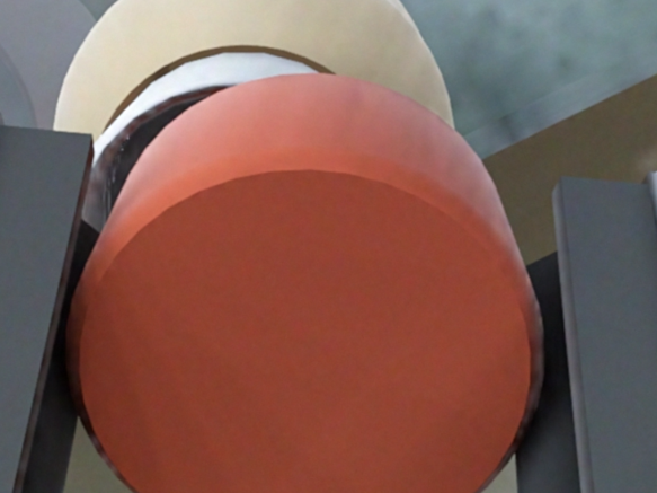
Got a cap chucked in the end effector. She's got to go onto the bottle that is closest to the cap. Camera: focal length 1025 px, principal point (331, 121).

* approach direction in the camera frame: [-0.03, -0.19, 0.98]
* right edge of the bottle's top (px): (407, 256)
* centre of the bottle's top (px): (236, 244)
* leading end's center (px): (310, 263)
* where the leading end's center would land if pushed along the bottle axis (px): (309, 248)
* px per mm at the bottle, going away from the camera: 9.1

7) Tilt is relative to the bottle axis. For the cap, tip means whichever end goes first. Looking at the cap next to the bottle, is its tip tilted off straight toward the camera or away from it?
Its tip is tilted off toward the camera.

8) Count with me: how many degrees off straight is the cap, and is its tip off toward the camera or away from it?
8.8 degrees, toward the camera.
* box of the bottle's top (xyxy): [63, 74, 407, 403]
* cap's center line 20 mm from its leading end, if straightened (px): (313, 344)
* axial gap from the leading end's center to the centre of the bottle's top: 4.8 mm

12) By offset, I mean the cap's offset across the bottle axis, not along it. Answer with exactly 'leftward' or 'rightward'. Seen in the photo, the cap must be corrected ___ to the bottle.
leftward
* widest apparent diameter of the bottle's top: 345 px
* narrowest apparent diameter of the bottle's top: 327 px
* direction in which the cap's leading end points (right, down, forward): [0.00, -0.34, 0.94]
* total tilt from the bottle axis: 8.9 deg
